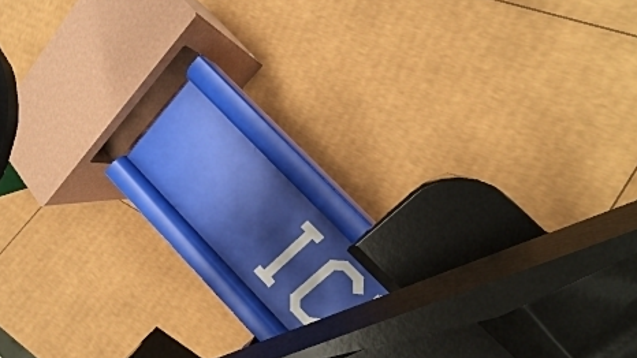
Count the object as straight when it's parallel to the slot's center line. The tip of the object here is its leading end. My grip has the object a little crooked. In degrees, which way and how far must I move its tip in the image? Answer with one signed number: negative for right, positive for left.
-4°
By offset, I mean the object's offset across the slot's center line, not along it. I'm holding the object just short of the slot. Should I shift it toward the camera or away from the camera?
I should shift it away from the camera.
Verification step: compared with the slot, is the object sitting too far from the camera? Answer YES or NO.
NO
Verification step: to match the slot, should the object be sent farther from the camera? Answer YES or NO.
YES
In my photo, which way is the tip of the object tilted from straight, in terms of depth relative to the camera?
Toward the camera
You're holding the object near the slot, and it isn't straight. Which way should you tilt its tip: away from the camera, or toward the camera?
away
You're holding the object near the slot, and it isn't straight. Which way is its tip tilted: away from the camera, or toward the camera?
toward
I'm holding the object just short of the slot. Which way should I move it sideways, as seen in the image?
Left.
